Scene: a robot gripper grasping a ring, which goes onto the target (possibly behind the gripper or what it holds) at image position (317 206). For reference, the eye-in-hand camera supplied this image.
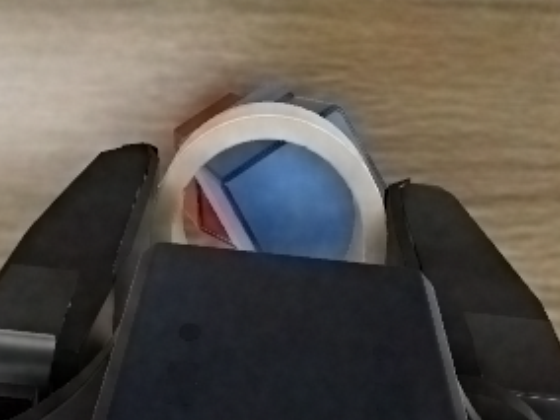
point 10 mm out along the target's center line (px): (333, 216)
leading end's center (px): (268, 212)
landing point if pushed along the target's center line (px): (260, 206)
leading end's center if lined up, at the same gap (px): (327, 212)
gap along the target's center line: 6.3 mm
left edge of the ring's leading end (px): (160, 209)

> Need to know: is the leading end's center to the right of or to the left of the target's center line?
left
